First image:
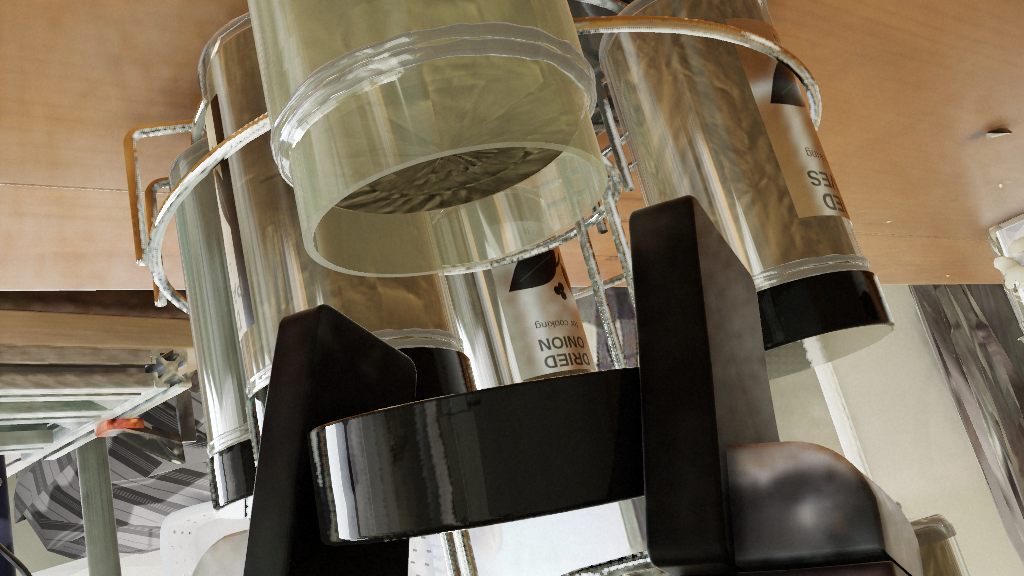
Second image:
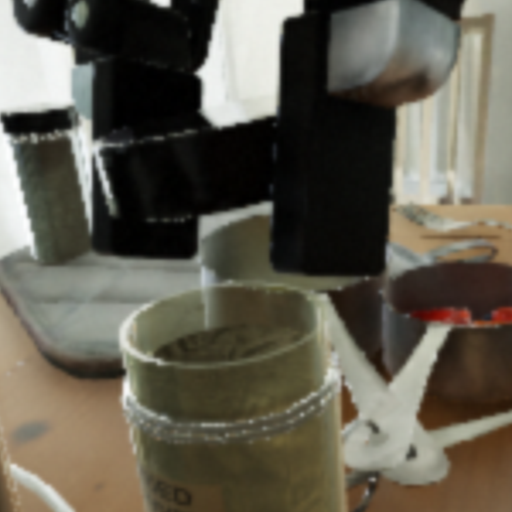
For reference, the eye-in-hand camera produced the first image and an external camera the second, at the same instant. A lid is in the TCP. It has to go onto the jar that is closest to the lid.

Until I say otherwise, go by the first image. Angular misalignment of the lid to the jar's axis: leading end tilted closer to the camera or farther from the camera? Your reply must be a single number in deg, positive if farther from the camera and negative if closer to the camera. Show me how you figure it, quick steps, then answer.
If it were straight, the lid would be seen about 80° from end-on
It's seen about 86° from end-on
Its rear end leans 86 - 80 = 6° farther from the camera, so its leading end points closer to the camera
So: -6
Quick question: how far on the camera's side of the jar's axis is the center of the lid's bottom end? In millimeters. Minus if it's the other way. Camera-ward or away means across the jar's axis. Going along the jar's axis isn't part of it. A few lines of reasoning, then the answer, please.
The first image: leading end at (502, 402), jar at (458, 218)
The second image: leading end at (235, 183), jar at (224, 319)
Let g be the gap along the axis, d the offset away from the first image's camera, and s the offset to the right in the first image
s ≈ -0.1 mm
In the first image it looks 22.0 mm out along the axis: 0.93 g + 0.37 d = 22.0
In the second image it looks 5.0 mm across the axis (right is positive): -0.98 d + 0.21 s = 5.0
Solving: g = 25.7 mm, d = -5.1 mm
So: 5.1
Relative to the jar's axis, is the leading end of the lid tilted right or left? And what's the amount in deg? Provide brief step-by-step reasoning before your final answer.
Leading end at (502, 402)
10 mm back along its center line: (517, 488)
If it were straight, that would be at (523, 486)
The difference has a component of 6.3 px left
At about 8.76 px/mm, that's 6.3 / 8.76 = 0.7 mm
Its rear end leans asin(0.7 / 10) = 4° that way, so its leading end points right
So: Right, 4°
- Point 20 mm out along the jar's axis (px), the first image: (494, 364)
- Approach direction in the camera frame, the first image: [-0.24, -0.93, 0.29]
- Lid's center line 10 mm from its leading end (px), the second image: (222, 127)
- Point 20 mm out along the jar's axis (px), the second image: (211, 219)
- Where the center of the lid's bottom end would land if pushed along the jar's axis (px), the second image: (249, 314)
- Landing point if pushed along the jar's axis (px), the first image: (454, 203)
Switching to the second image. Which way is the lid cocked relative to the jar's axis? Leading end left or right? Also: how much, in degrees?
Right, 7°
